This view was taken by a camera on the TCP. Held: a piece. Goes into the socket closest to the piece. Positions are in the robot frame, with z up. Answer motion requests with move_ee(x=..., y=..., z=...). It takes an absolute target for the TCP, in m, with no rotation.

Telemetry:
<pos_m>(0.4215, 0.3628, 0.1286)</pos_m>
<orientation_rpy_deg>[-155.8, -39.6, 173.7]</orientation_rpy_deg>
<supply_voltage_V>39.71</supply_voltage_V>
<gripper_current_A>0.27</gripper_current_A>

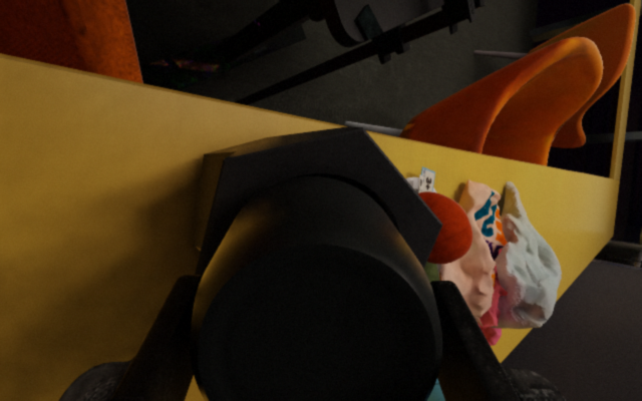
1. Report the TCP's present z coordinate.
0.1286
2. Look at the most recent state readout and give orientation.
[-155.8, -39.6, 173.7]
